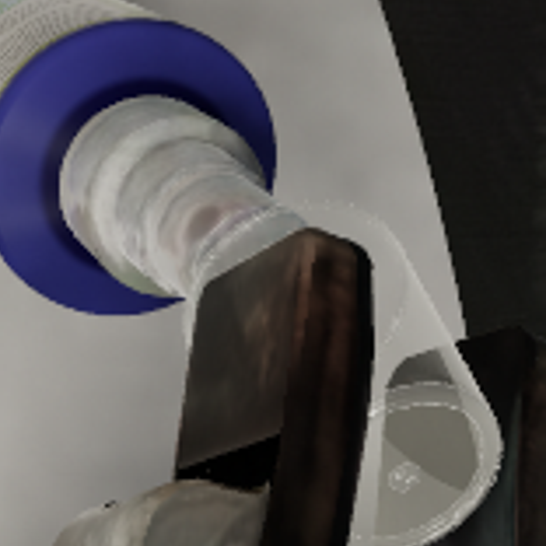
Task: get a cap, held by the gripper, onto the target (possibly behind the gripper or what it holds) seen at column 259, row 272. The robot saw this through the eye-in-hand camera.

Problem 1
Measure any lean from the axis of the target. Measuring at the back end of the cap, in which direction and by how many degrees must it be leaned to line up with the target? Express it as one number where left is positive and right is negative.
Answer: -6°
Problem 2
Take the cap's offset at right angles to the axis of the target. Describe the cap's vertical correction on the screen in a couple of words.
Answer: Move it down
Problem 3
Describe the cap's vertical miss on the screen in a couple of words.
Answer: Too far up
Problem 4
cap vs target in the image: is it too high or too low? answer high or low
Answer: high
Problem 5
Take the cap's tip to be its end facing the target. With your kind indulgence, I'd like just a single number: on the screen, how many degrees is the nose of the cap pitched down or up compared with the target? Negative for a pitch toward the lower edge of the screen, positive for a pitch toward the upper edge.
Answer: +10°
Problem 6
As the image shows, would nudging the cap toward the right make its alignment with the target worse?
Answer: No
